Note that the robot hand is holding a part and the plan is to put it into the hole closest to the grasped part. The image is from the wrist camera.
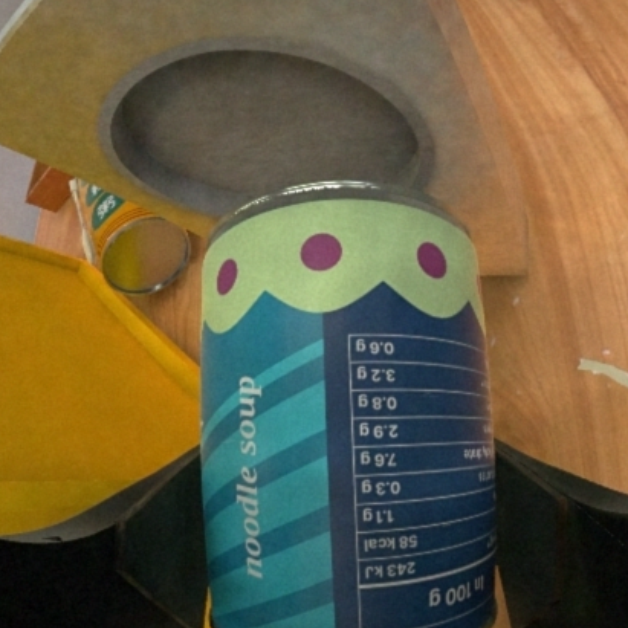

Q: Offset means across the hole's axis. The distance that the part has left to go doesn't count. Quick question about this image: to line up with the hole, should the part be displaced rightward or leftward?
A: It should be displaced leftward.
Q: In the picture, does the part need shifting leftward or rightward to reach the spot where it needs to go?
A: It needs shifting leftward.
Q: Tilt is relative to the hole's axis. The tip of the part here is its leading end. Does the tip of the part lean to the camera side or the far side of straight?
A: It leans to the far side, by 4°.
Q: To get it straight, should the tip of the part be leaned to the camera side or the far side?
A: Lean it 4° to the camera side.
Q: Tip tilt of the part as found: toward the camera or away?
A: As found, the tip is tilted 4° away from the camera.
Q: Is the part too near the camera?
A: No
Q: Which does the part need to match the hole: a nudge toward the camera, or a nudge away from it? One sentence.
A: It needs a nudge toward the camera.
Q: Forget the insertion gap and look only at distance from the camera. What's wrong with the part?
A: Too far from the camera.
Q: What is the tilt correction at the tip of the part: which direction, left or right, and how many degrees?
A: Right, 7°
